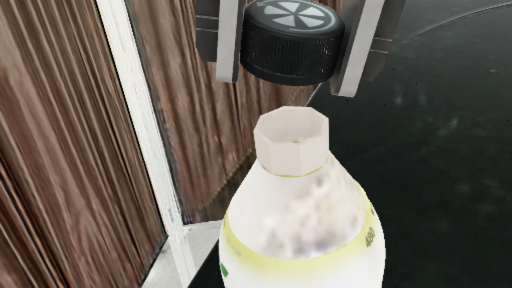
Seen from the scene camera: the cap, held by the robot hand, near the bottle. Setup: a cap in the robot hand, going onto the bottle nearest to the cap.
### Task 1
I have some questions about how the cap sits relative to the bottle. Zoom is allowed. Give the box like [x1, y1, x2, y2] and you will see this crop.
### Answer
[200, 0, 390, 190]
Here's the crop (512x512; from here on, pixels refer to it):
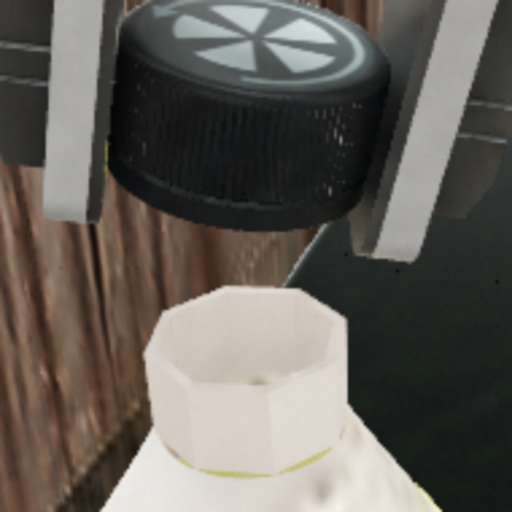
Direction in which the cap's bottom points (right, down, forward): [-0.10, 0.79, 0.60]
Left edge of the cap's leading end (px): (103, 152)
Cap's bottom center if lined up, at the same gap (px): (232, 184)
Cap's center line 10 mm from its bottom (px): (247, 88)

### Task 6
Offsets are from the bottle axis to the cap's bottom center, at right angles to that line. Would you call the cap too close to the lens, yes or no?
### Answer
No

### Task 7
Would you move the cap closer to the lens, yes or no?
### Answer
Yes

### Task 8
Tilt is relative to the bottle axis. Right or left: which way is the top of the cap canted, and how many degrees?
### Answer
Right, 13 degrees

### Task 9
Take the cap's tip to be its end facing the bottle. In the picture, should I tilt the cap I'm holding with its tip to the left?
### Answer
No
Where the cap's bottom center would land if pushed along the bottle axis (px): (247, 313)
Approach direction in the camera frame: [0.11, 0.82, 0.56]
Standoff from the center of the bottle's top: 20.9 mm
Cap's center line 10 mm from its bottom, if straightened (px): (228, 86)
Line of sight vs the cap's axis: 63°

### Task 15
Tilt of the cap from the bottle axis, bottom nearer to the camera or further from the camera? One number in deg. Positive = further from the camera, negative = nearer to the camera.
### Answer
+3

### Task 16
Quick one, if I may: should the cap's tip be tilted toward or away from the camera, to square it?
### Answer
Toward
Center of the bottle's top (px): (246, 335)
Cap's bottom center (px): (234, 165)
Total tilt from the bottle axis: 13°
